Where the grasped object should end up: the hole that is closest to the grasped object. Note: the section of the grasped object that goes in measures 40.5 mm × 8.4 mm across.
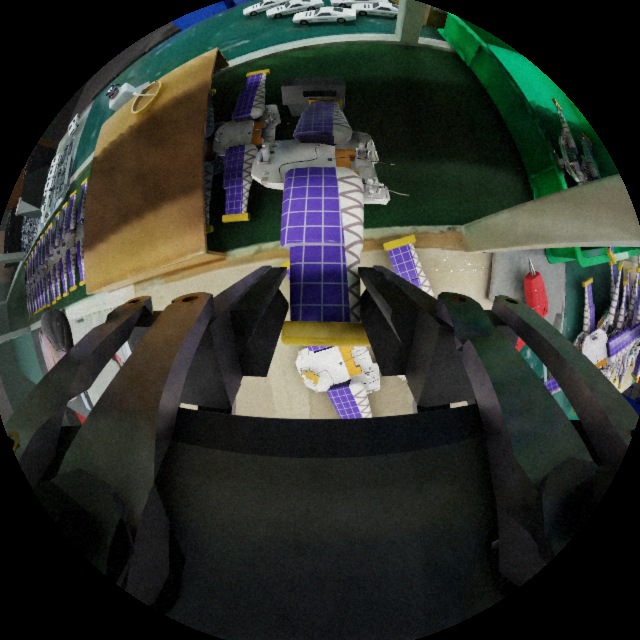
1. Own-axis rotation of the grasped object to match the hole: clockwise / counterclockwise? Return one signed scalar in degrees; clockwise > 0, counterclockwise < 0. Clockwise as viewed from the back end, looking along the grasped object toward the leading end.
-1
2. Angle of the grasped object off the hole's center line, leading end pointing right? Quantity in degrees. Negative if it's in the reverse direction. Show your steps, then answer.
Leading end at (325, 100)
50 mm back along its center line: (325, 112)
If it were straight, that would be at (329, 117)
The difference has a component of 2.6 px left
At about 0.92 px/mm, that's 2.6 / 0.92 = 2.8 mm
Its back end leans asin(2.8 / 50) = 3° that way, so its leading end points right
Answer: 3
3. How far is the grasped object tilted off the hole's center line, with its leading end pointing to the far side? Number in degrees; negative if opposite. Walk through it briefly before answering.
Leading end at (325, 100)
50 mm back along its center line: (325, 112)
If it were straight, that would be at (329, 117)
The difference has a component of 5.0 px to the near side
At about 0.71 px/mm, that's 5.0 / 0.71 = 7.0 mm
Its back end leans asin(7.0 / 50) = 8° that way, so its leading end points to the far side
Answer: 8
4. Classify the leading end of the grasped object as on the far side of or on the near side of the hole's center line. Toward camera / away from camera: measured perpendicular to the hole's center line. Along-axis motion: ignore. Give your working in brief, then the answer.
Leading end at (325, 100), hole at (319, 93)
Gap along the axis ≈ 12.2 mm
Pushed straight in, it lands at (324, 97)
Its miss has a component of 4.4 px to the far side
Scale that way ≈ 0.62 px/mm
Offset = 4.4 / 0.62 = 7.1 mm
Answer: far side
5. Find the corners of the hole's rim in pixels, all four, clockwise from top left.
(302, 91), (336, 90), (336, 96), (303, 97)
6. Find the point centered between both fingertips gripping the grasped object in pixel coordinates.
(322, 287)
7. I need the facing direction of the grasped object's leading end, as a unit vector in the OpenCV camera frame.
[0.01, -0.95, 0.31]
